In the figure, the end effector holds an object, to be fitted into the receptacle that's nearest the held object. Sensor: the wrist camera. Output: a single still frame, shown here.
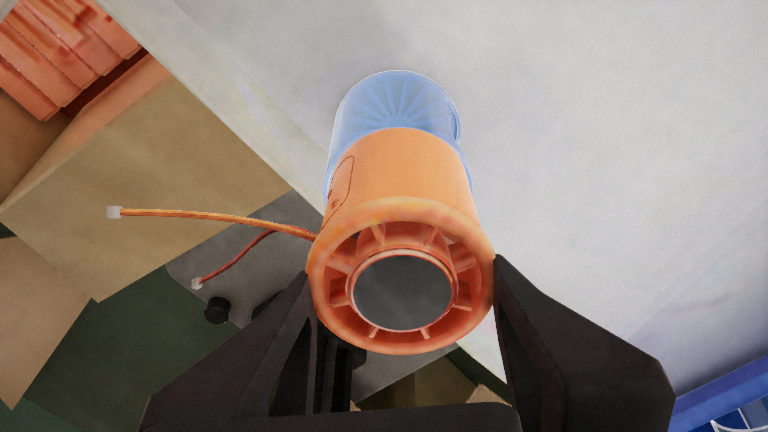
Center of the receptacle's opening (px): (398, 195)
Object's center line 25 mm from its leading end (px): (400, 227)
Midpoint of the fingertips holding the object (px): (401, 278)
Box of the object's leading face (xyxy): [331, 127, 466, 242]
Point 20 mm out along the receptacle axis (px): (398, 227)
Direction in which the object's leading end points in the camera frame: [0.01, -0.56, 0.83]
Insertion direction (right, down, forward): [0.01, -0.58, 0.81]
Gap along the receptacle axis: 1.7 mm
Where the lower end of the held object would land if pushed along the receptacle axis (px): (399, 185)
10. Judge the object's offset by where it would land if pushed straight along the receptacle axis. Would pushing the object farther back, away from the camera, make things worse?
No
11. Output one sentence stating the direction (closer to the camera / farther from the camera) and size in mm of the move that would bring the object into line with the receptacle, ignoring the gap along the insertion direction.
Move it 4.2 mm farther from the camera.
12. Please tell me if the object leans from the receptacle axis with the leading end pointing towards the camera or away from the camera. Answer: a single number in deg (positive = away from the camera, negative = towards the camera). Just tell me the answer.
1
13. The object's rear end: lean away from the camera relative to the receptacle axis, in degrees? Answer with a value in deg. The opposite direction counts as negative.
-1
